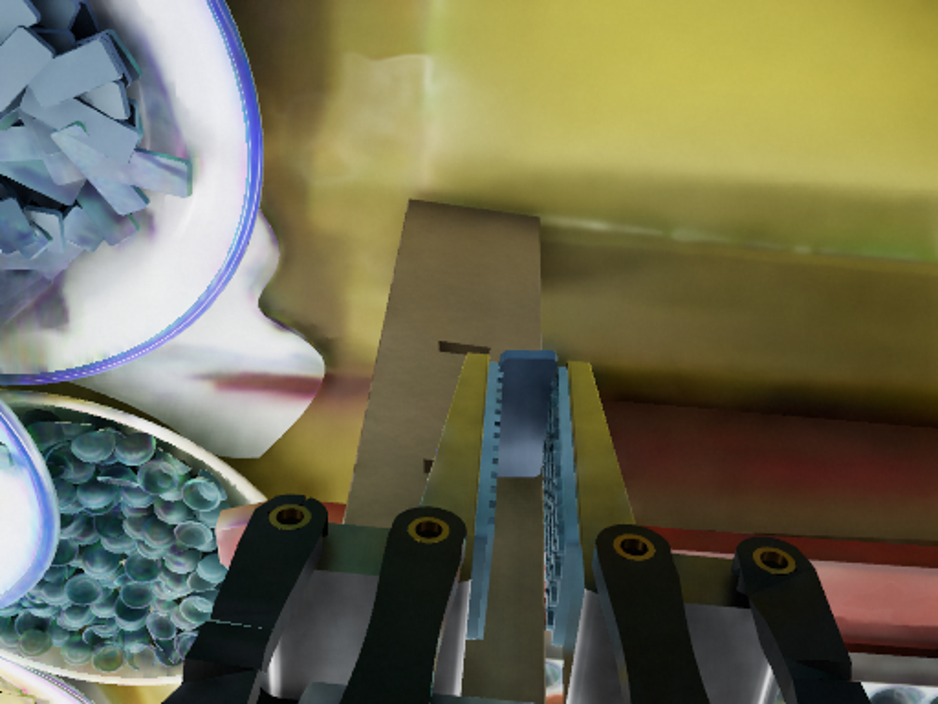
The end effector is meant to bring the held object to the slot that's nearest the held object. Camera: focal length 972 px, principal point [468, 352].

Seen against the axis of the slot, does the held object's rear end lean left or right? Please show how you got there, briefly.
Leading end at [514, 474]
30 mm back along its center line: [527, 370]
If it were straight, that would be at [537, 373]
The difference has a component of 10.1 px left
At about 4.84 px/mm, that's 10.1 / 4.84 = 2.1 mm
Its rear end leans asin(2.1 / 30) = 4° that way, so its leading end points right
Answer: left

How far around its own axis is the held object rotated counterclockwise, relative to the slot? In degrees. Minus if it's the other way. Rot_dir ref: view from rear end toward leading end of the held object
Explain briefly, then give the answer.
Across its leading end, its midline runs from [488, 474] to [540, 474]
Matched to the slot, that would run from [488, 472] to [540, 476]
So it's rolled about 7° counterclockwise
Answer: 7

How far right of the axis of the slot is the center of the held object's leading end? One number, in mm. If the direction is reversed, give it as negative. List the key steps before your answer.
Leading end at [514, 474], slot at [453, 469]
Gap along the axis ≈ 7.7 mm
Pushed straight in, it lands at [509, 498]
Its miss has a component of 60.5 px right
Scale that way ≈ 4.29 px/mm
Offset = 60.5 / 4.29 = 14.1 mm
Answer: 14.1

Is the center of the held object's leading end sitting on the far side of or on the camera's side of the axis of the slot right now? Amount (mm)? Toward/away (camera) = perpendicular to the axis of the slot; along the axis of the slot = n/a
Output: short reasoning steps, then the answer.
Leading end at [514, 474], slot at [453, 469]
Gap along the axis ≈ 7.7 mm
Pushed straight in, it lands at [509, 498]
Its miss has a component of 16.5 px towards the camera
Scale that way ≈ 3.08 px/mm
Offset = 16.5 / 3.08 = 5.4 mm
Answer: camera's side, 5.4 mm
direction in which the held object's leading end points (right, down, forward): [-0.06, 0.80, 0.60]
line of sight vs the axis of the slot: 45°
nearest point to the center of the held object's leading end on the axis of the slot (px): [457, 446]
